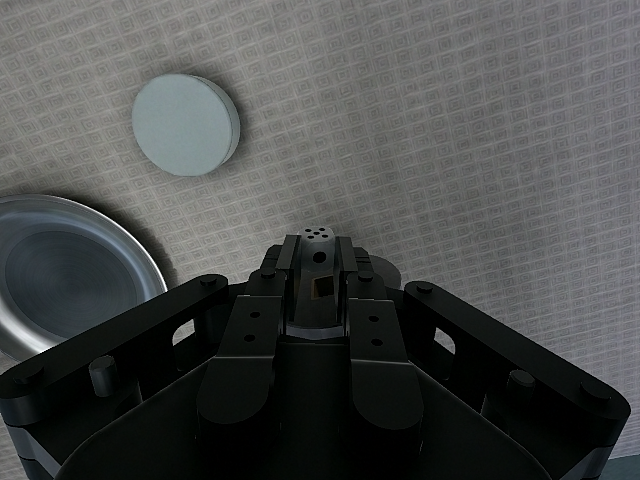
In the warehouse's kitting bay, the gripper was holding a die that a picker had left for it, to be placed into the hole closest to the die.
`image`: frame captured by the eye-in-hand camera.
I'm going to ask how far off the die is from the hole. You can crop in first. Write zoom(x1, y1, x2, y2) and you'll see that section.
zoom(260, 200, 380, 320)
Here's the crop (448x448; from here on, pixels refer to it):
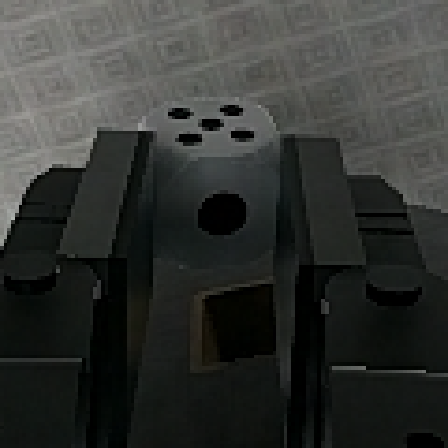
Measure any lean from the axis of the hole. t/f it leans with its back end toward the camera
true
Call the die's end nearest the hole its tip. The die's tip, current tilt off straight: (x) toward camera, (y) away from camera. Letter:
y
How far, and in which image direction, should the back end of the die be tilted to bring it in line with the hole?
14° to the left
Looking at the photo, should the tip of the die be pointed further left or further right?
It should be pointed further right.
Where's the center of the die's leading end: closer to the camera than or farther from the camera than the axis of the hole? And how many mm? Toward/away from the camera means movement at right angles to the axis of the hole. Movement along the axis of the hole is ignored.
2.8 mm farther
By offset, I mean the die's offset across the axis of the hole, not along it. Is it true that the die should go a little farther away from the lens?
No
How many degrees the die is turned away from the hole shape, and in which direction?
11° counterclockwise
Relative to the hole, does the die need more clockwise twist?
Yes.
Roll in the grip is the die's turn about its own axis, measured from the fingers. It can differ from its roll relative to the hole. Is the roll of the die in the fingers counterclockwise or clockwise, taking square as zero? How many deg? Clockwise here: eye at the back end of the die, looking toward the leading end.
13 degrees counterclockwise
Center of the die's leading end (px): (208, 236)
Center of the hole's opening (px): (270, 315)
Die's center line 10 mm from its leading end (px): (210, 169)
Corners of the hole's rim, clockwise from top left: (202, 296), (335, 268), (347, 337), (200, 367)
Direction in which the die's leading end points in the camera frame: [-0.02, 0.87, 0.49]
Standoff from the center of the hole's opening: 12.0 mm
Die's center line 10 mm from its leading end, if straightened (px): (190, 167)
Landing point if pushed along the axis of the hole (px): (229, 315)
